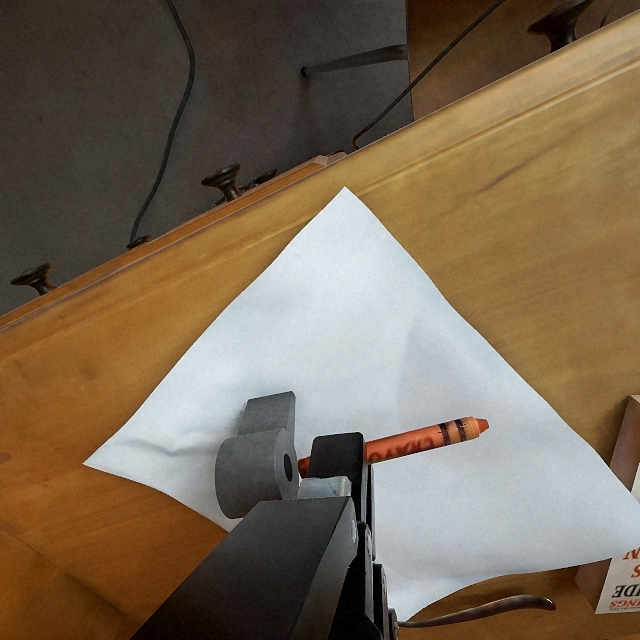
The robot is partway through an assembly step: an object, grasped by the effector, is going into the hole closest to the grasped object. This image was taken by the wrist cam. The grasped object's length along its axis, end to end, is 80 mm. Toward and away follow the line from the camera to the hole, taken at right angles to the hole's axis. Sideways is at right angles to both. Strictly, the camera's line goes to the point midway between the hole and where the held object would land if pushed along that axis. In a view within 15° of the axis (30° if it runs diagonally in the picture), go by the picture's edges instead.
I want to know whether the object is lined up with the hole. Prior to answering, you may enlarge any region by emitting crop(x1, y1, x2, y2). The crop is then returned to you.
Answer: crop(240, 420, 340, 520)
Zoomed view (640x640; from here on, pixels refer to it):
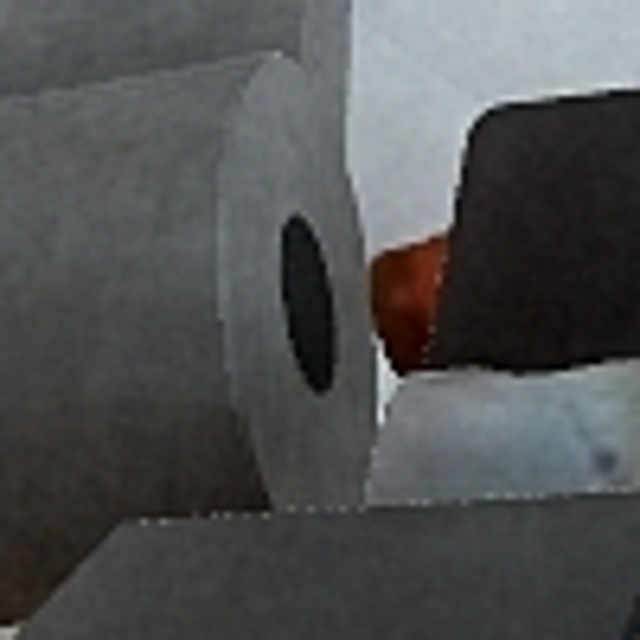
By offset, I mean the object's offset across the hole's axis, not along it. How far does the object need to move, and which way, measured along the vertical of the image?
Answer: 1.8 mm toward the top
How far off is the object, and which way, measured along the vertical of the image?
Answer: 1.8 mm toward the bottom
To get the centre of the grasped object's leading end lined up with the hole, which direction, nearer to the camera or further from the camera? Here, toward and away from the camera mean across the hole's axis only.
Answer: Further
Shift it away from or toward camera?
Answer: Away
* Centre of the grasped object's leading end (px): (387, 319)
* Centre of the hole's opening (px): (308, 303)
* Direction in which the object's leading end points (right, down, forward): [-0.96, 0.27, 0.09]
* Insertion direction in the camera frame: [-0.97, 0.21, 0.14]
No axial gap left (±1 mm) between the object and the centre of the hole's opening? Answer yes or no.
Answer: No
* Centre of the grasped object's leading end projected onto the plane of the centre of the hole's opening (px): (296, 334)
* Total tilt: 4°
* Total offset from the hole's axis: 4.1 mm
